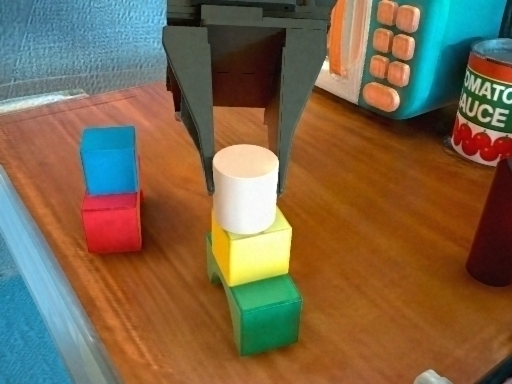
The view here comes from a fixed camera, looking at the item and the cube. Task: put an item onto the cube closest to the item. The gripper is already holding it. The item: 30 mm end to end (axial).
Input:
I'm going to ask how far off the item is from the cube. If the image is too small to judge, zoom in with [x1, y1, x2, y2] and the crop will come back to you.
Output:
[160, 130, 340, 310]
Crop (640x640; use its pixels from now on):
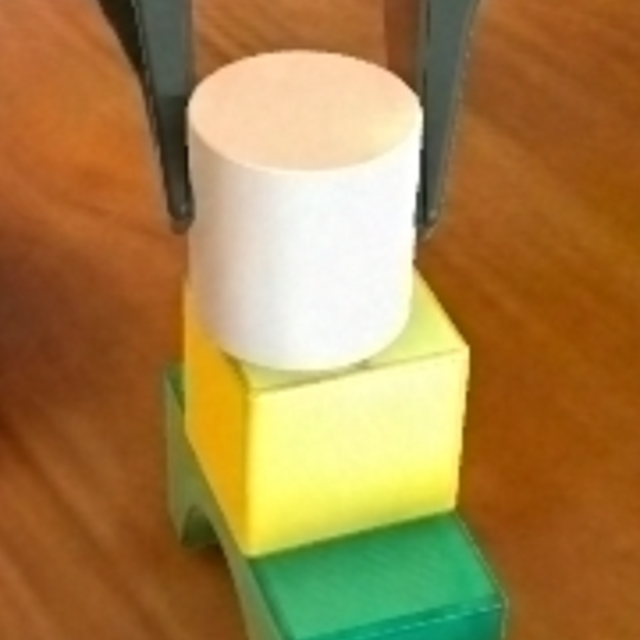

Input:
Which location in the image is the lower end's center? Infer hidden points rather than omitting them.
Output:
(300, 303)

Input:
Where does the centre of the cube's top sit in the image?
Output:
(324, 307)

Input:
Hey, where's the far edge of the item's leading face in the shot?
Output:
(302, 240)

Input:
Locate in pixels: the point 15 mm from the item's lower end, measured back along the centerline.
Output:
(302, 208)

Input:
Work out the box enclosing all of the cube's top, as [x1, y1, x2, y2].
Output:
[179, 228, 478, 398]

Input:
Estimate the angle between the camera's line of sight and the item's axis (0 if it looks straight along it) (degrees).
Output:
53

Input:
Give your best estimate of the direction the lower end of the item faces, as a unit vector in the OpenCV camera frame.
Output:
[-0.03, 0.82, 0.57]

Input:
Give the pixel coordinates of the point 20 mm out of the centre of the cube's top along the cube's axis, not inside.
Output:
(328, 178)

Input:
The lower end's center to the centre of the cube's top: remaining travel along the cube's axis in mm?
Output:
1.1 mm

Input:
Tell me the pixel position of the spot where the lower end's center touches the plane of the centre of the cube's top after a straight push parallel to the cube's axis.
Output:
(300, 310)
